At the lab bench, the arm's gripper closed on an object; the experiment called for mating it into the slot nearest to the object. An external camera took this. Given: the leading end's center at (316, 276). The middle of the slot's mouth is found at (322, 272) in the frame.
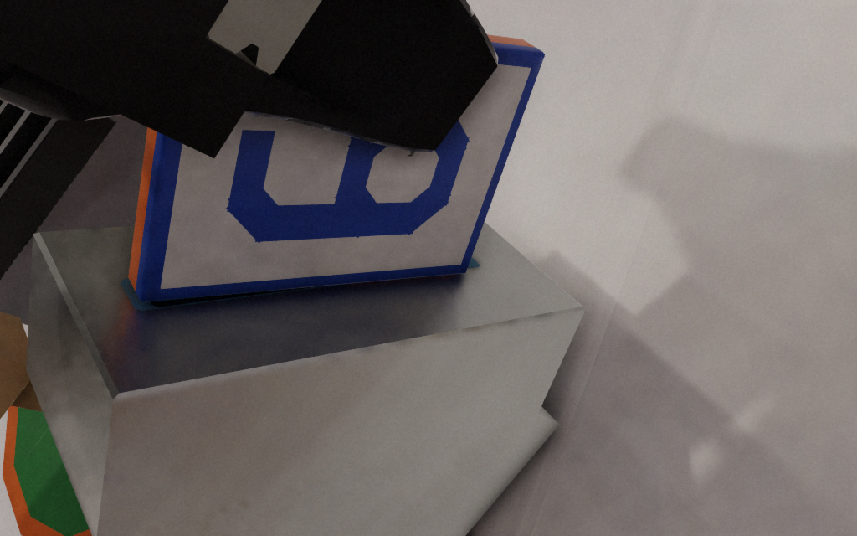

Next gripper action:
Roll the object 2 degrees anticlockwise, as seen from its tail end. Shift the object 1.1 mm to the right and 2.7 mm away from the viewer. Then guide it straight in.
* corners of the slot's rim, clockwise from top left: (136, 279), (448, 246), (470, 267), (153, 307)
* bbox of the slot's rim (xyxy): [136, 246, 470, 307]
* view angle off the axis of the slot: 58 degrees
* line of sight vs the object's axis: 59 degrees
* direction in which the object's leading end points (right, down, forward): [-0.28, 0.83, 0.48]
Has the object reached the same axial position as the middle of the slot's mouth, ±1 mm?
yes
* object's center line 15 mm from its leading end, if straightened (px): (333, 210)
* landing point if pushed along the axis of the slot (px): (315, 278)
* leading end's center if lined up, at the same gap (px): (323, 271)
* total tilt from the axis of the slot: 1 degree
